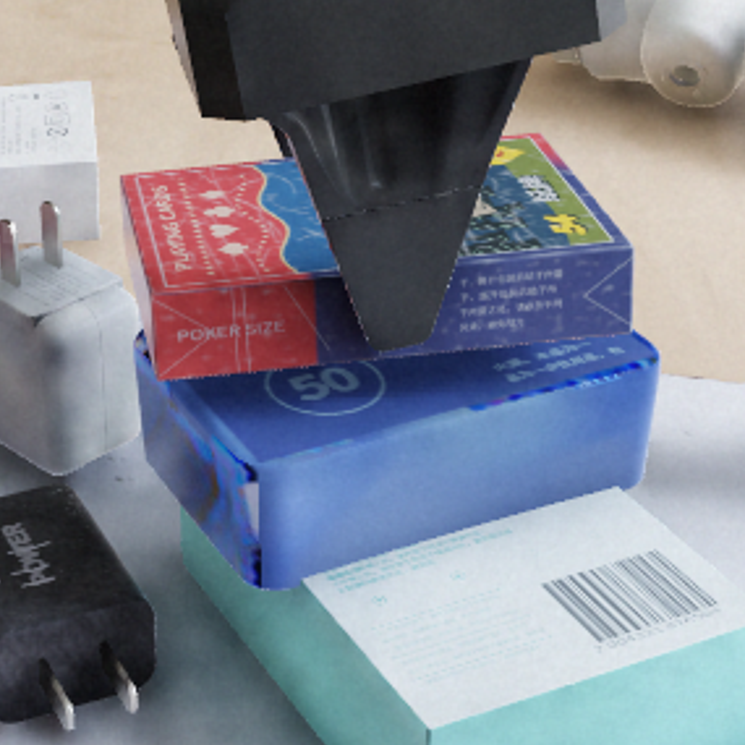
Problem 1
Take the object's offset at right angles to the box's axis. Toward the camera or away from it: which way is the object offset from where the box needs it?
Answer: Away
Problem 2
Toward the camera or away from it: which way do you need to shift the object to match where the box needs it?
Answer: Toward
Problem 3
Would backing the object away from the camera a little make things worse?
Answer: Yes
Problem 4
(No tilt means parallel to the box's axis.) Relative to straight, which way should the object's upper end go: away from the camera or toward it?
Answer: Its upper end should go toward the camera.
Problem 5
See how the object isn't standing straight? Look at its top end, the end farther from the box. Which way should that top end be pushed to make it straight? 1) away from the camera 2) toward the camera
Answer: 2
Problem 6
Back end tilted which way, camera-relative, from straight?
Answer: Away from the camera.
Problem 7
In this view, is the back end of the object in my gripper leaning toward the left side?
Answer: Yes
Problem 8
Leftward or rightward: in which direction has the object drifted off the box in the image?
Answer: Leftward
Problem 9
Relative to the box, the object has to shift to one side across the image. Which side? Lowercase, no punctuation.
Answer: right
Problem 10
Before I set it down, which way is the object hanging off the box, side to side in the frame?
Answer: Left
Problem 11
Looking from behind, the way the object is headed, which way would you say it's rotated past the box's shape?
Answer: Clockwise.
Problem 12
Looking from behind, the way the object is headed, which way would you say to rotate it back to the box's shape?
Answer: Counterclockwise.
